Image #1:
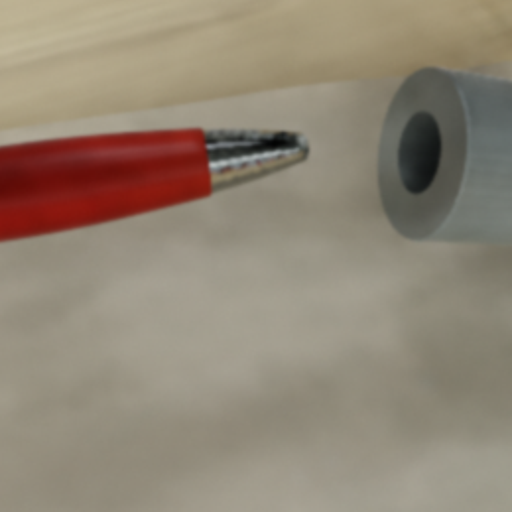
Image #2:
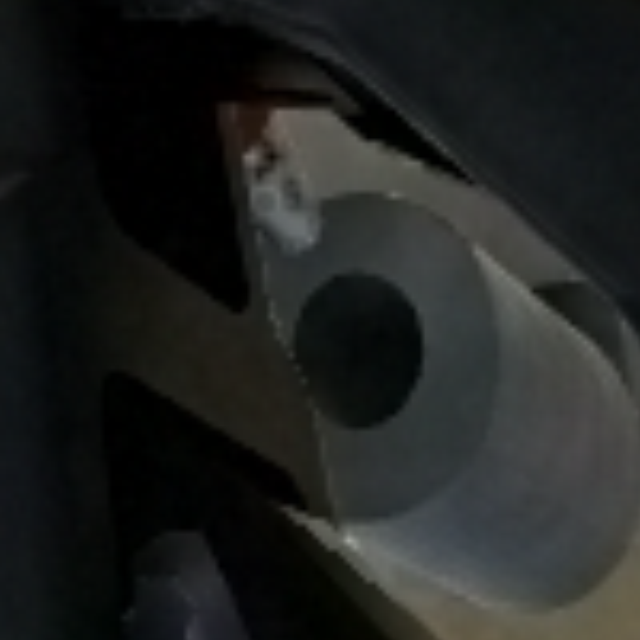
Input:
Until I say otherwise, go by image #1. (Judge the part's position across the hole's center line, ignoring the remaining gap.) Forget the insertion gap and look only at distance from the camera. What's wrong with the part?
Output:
Too far from the camera.

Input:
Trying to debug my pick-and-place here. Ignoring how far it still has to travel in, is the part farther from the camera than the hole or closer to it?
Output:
Farther

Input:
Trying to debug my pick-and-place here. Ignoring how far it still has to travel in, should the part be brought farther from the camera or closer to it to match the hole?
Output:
Closer

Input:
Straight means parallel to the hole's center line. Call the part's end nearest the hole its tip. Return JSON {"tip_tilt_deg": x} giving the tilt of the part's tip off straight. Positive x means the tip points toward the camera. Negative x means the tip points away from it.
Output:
{"tip_tilt_deg": 14}

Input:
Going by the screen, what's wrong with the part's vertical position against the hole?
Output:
It's low

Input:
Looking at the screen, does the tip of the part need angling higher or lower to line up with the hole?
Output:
Lower

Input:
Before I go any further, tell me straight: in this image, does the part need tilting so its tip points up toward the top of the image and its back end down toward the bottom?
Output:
No
